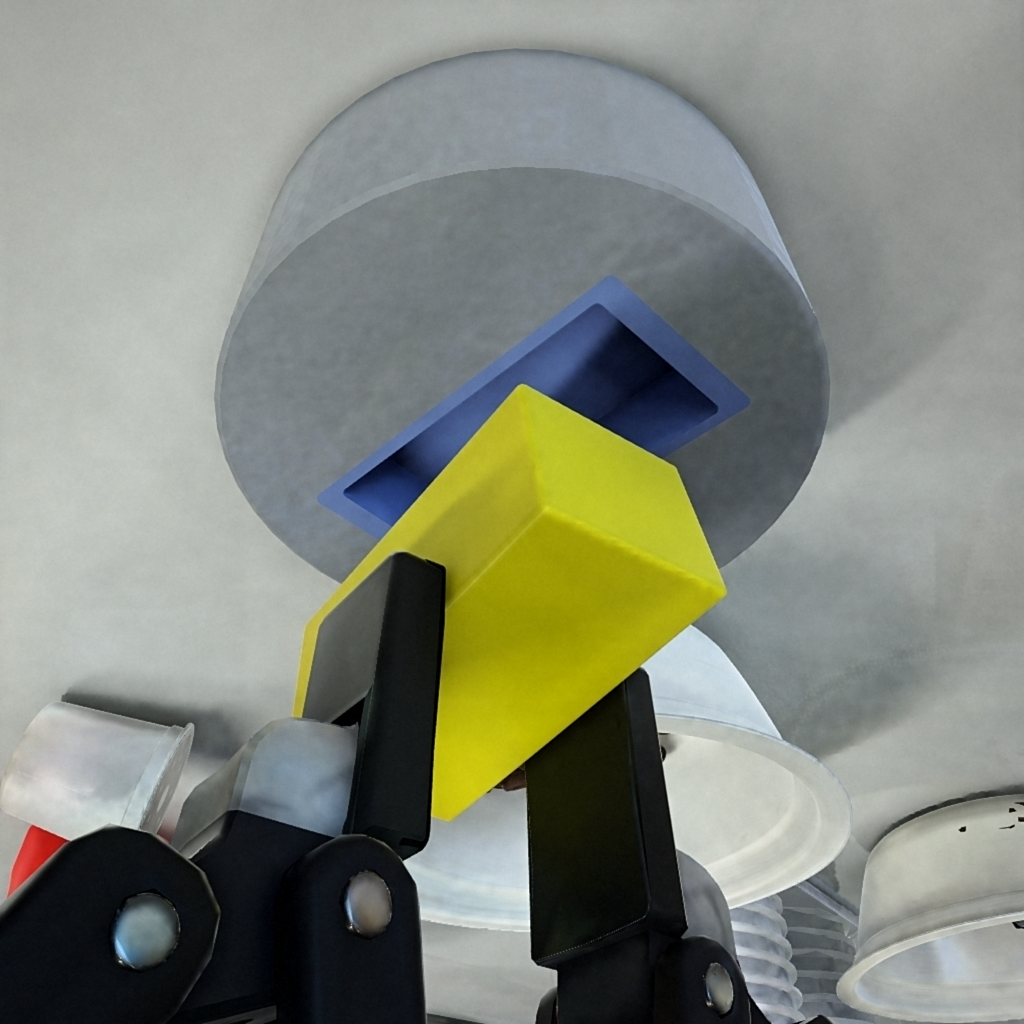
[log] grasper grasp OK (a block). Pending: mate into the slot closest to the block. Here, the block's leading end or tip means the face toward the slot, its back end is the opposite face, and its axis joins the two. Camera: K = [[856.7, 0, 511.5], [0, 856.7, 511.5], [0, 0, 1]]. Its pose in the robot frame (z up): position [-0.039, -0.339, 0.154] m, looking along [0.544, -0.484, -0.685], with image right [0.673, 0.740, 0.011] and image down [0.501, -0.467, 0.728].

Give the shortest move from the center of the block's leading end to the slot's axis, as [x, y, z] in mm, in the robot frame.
[4.6, 5.6, 0.0]

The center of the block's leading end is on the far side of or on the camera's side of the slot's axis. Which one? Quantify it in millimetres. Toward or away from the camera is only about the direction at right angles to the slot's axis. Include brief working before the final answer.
Leading end at [480, 550], slot at [522, 453]
Gap along the axis ≈ 22.4 mm
Pushed straight in, it lands at [482, 455]
Its miss has a component of 1.6 px away from the camera
Scale that way ≈ 4.11 px/mm
Offset = 1.6 / 4.11 = 0.4 mm
=> far side, 0.4 mm

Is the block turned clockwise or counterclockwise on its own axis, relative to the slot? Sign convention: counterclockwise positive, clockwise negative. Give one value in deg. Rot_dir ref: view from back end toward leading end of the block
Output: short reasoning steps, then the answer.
Across its leading end, its midline runs from [404, 510] to [549, 586]
Matched to the slot, that would run from [413, 501] to [540, 594]
So it's rolled about 9° counterclockwise
=> 9

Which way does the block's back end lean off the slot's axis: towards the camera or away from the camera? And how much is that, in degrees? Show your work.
Leading end at [480, 550]
20 mm back along its center line: [488, 643]
If it were straight, that would be at [478, 654]
The difference has a component of 10.0 px towards the camera
At about 3.95 px/mm, that's 10.0 / 3.95 = 2.5 mm
Its back end leans asin(2.5 / 20) = 7° that way, so its leading end points away from the camera
=> towards, 7°

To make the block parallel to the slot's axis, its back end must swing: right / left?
left

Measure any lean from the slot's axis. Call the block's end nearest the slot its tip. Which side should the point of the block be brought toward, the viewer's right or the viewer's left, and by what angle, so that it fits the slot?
The viewer's right, 4°

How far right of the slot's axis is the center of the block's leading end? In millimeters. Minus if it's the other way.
-7.2

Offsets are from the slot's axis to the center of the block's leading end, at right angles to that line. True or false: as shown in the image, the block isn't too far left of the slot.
False

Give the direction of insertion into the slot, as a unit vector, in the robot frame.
[0.00, 0.00, -1.00]

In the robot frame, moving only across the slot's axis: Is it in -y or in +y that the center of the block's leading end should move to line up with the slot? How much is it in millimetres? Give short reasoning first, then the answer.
Move right ≈ 7.2 mm, along [0.68, 0.74, 0.00]
Move away from the camera ≈ -0.4 mm, along [0.74, -0.68, 0.00]
y: 7.2 × 0.74 + -0.4 × -0.68 = 5.6 mm
=> +y, 5.6 mm

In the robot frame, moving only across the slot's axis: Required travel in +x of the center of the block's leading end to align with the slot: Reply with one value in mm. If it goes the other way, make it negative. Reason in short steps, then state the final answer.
Move right ≈ 7.2 mm, along [0.68, 0.74, 0.00]
Move away from the camera ≈ -0.4 mm, along [0.74, -0.68, 0.00]
x: 7.2 × 0.68 + -0.4 × 0.74 = 4.6 mm
=> 4.6

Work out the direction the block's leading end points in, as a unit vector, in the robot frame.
[0.04, -0.14, -0.99]
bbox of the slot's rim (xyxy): [340, 294, 719, 571]
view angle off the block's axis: 42°
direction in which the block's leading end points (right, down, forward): [-0.09, -0.63, 0.77]
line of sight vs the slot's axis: 43°
